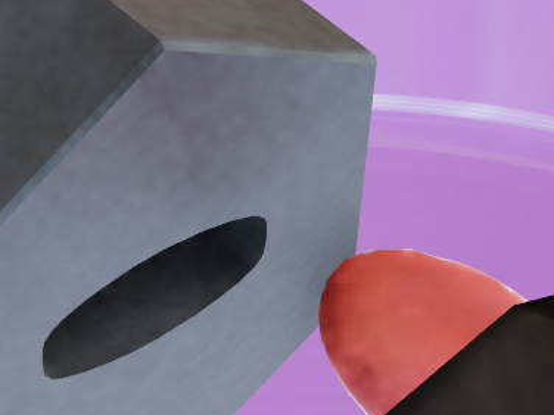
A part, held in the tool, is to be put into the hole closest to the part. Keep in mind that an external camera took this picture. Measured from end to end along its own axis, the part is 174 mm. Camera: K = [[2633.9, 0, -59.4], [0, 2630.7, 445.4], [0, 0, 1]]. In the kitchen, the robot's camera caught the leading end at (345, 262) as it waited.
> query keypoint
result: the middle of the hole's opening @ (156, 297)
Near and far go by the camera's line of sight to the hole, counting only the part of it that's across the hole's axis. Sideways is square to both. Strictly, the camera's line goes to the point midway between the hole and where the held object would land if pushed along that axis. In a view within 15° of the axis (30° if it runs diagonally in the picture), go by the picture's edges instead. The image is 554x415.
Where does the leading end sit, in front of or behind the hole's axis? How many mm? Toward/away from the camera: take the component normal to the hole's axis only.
5.5 mm behind

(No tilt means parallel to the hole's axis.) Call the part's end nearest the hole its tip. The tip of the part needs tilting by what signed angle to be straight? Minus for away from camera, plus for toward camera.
-5°

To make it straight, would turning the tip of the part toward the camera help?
No

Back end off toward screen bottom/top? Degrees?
Toward screen bottom, 3°

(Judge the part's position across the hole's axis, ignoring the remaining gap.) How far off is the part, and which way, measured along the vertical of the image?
12.8 mm toward the top

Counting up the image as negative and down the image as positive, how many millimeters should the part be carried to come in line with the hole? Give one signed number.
+12.8 mm
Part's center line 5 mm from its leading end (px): (384, 298)
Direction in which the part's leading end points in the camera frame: [-0.58, -0.65, 0.48]
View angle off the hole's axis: 57°
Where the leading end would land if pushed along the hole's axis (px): (278, 207)
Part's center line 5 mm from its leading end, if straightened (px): (385, 294)
